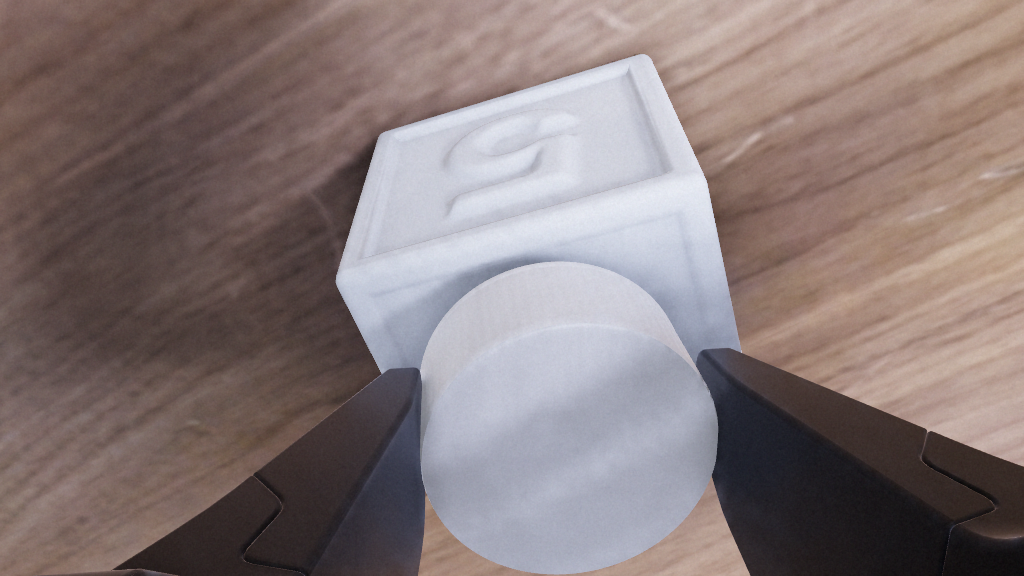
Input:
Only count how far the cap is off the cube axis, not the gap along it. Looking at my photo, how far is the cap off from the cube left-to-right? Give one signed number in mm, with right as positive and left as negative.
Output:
-2 mm
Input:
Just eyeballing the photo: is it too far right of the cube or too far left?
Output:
It's too far left.
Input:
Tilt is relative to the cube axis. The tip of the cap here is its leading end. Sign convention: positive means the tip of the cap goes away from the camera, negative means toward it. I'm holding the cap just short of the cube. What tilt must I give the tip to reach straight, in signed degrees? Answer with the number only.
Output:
-9
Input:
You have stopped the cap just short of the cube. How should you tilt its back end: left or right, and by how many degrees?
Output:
Left, 6°
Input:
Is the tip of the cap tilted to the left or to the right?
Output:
The tip is tilted to the left.
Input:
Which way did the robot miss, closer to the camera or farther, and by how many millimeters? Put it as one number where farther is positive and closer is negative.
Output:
-6 mm
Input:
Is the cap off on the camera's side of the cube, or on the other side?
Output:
the camera's side
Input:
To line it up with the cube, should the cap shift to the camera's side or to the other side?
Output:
the other side
